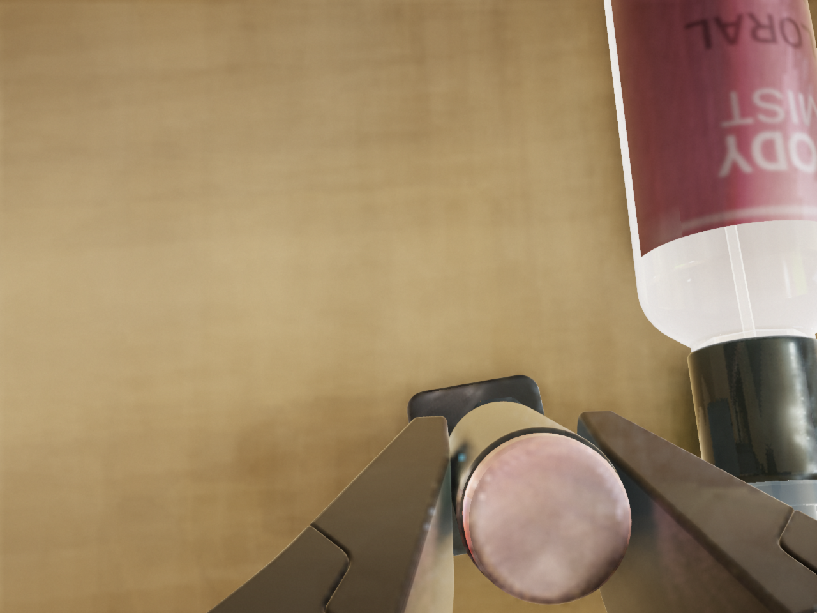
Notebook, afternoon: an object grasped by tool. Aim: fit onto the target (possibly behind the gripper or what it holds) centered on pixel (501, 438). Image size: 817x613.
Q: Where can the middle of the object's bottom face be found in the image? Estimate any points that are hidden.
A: (503, 460)
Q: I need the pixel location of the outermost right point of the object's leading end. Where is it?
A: (562, 460)
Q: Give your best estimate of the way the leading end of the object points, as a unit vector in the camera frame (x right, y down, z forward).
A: [0.02, 0.06, 1.00]
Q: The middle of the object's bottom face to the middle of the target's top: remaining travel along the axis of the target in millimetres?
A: Unclear from nearly end-on: about 0 to 14 mm. A look from the side would settle it.
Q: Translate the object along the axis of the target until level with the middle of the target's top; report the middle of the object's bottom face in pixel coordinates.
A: (502, 462)
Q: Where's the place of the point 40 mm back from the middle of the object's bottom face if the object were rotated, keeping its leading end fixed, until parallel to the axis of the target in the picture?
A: (536, 422)
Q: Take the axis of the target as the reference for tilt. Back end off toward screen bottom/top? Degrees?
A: Toward screen bottom, 12°
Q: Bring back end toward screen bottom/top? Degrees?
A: Toward screen top, 12°
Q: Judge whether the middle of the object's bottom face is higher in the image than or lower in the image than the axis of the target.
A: Lower
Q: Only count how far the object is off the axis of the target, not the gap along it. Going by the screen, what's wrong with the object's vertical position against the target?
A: It's low
